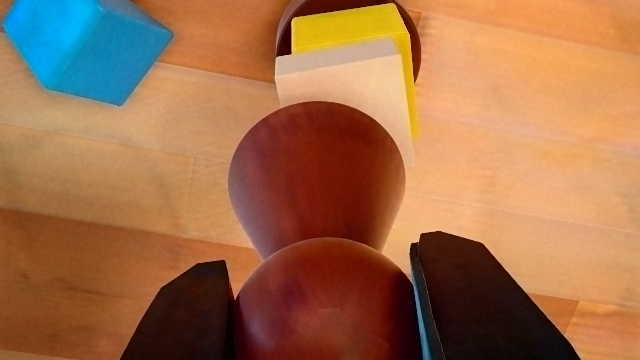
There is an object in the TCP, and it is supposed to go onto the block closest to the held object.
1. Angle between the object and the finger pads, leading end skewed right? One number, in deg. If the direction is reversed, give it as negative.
-1
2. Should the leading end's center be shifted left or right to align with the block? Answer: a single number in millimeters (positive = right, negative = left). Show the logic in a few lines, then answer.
Leading end at x=316, y=182, block at x=347, y=124
Gap along the axis ≈ 8.8 mm
Pushed straight on, it lands at x=315, y=164
Its miss has a component of 36.3 px left
Scale that way ≈ 4.34 px/mm
Offset = 36.3 / 4.34 = 8.4 mm
Final answer: +8.4
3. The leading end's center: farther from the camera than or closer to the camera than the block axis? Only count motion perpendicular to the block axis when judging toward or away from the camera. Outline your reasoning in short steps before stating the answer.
Leading end at x=316, y=182, block at x=347, y=124
Gap along the axis ≈ 8.8 mm
Pushed straight on, it lands at x=315, y=164
Its miss has a component of 36.6 px farther from the camera
Scale that way ≈ 3.94 px/mm
Offset = 36.6 / 3.94 = 9.3 mm
Final answer: Farther
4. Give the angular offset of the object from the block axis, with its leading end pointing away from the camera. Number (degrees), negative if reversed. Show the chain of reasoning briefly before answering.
If it were straight, the object would be seen about 28° from end-on
It's seen about 27° from end-on
Its rear end leans 28 - 27 = 1° closer to the camera, so its leading end points farther from the camera
Final answer: +1
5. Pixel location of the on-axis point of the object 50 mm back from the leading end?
x=328, y=319
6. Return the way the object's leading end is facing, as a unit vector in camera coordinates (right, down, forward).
[-0.04, -0.44, 0.89]
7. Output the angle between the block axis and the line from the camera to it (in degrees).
23°
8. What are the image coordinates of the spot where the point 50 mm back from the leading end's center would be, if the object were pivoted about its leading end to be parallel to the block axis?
x=326, y=323
